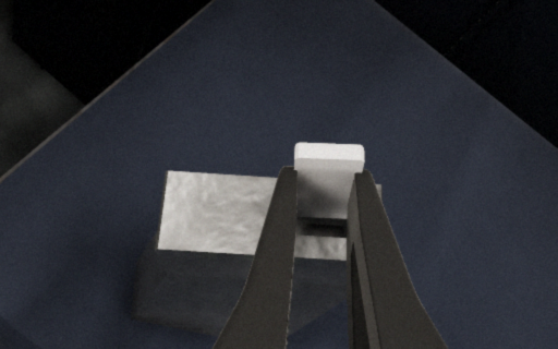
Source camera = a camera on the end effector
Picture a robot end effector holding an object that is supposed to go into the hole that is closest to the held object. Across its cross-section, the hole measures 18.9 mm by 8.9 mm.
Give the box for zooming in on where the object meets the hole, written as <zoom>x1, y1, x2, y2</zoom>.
<zoom>260, 100, 430, 270</zoom>
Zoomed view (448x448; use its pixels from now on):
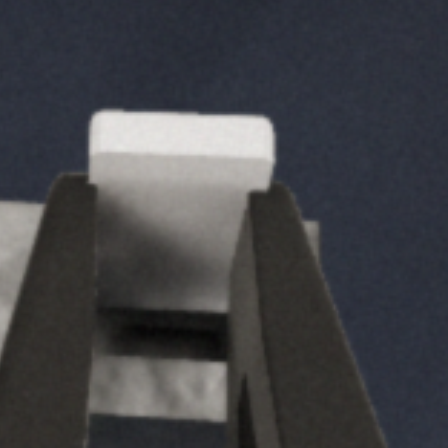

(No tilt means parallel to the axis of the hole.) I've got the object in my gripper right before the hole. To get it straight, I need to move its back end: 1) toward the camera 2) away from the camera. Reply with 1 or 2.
1

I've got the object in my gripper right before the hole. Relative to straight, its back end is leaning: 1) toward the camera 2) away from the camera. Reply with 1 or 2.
2

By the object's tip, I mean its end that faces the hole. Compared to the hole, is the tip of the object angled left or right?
Right.

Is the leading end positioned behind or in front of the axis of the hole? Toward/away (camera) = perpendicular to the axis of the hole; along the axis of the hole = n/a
behind

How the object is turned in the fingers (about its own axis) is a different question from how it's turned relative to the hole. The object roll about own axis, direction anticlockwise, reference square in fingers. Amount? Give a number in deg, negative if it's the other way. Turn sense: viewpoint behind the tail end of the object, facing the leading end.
-1

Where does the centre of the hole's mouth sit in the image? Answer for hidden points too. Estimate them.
[148, 312]

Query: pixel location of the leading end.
[161, 289]

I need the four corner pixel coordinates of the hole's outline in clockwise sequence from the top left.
[49, 261], [249, 273], [249, 364], [44, 351]

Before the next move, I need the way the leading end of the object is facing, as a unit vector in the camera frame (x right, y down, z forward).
[0.00, 0.48, 0.88]

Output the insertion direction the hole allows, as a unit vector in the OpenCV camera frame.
[-0.05, 0.40, 0.92]

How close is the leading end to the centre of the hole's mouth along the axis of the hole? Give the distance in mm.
2.1 mm

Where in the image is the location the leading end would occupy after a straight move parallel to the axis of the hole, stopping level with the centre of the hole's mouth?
[158, 297]

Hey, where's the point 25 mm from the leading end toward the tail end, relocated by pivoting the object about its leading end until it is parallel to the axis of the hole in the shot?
[199, 178]
